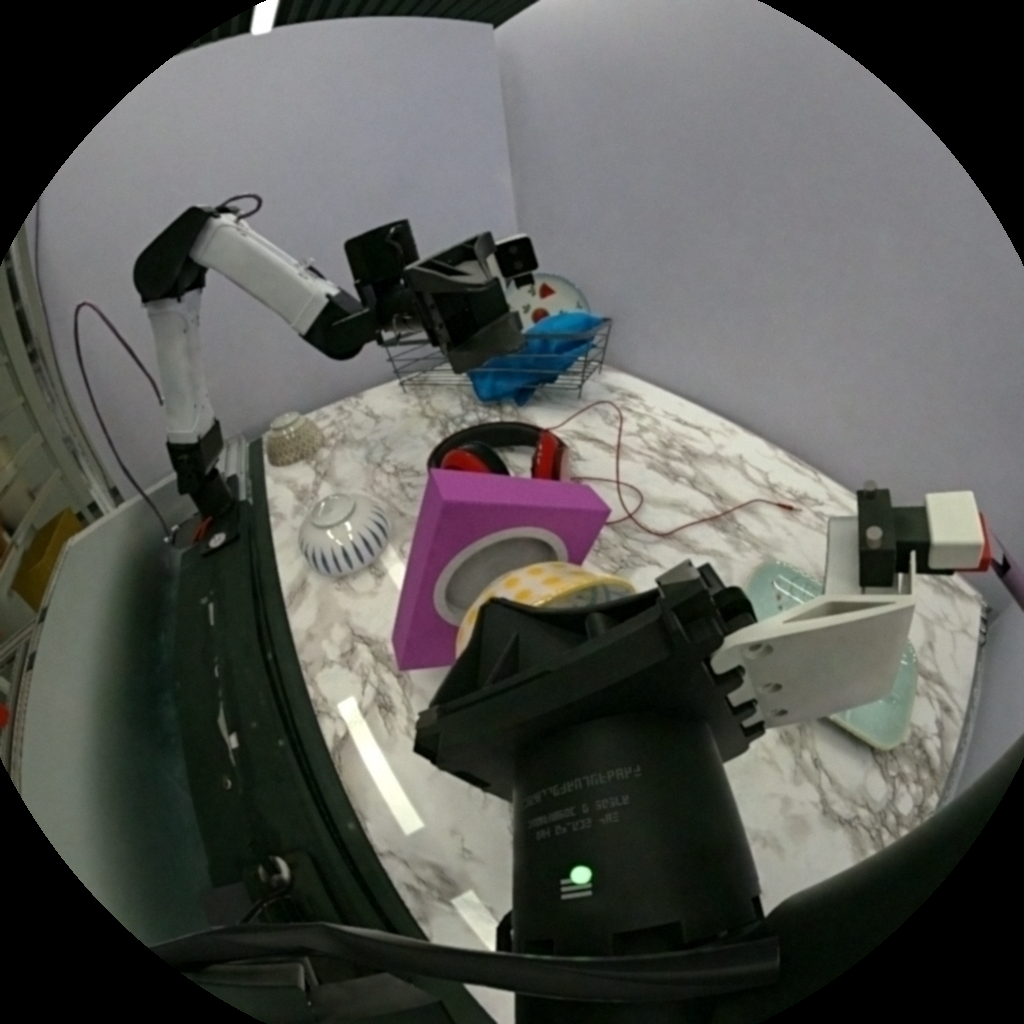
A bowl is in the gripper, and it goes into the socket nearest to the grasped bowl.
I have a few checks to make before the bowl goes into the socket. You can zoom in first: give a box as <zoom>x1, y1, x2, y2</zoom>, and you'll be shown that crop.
<zoom>420, 470, 660, 710</zoom>
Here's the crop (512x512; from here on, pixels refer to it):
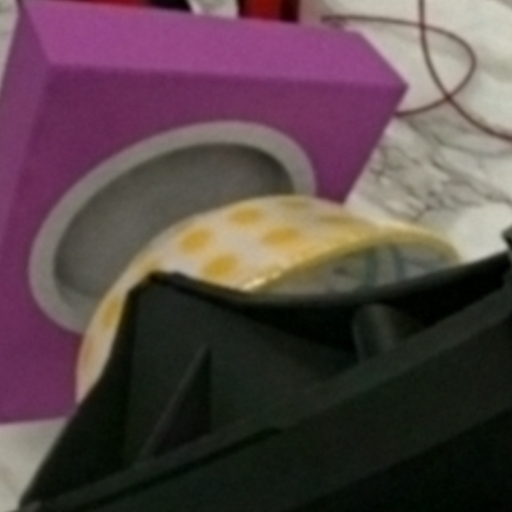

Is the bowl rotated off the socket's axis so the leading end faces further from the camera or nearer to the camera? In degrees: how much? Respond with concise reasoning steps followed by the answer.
Leading end at [195, 274]
10 mm back along its center line: [210, 296]
If it were straight, that would be at [207, 298]
The difference has a component of 0.2 px nearer to the camera
At about 1.79 px/mm, that's 0.2 / 1.79 = 0.1 mm
Its rear end leans asin(0.1 / 10) = 1° that way, so its leading end points further from the camera
Answer: further, 1 deg

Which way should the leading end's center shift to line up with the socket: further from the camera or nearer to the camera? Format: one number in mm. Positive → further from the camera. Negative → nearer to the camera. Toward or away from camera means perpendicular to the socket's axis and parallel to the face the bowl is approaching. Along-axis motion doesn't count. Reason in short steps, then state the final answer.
Leading end at [195, 274], socket at [178, 242]
Gap along the axis ≈ 4.2 mm
Pushed straight in, it lands at [189, 264]
Its miss has a component of 24.5 px further from the camera
Scale that way ≈ 1.94 px/mm
Offset = 24.5 / 1.94 = 12.6 mm
Answer: -12.6

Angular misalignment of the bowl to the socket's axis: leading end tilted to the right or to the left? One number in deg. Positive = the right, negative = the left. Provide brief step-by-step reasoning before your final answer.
Leading end at [195, 274]
10 mm back along its center line: [210, 296]
If it were straight, that would be at [207, 298]
The difference has a component of 3.2 px to the right
At about 3.36 px/mm, that's 3.2 / 3.36 = 1.0 mm
Its rear end leans asin(1.0 / 10) = 6° that way, so its leading end points to the left
Answer: -6

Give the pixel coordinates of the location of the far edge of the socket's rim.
[210, 303]

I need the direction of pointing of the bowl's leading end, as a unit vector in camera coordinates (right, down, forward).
[-0.46, -0.54, 0.70]

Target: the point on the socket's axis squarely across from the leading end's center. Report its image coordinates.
[183, 252]

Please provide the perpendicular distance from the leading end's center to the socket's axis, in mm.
12.7 mm
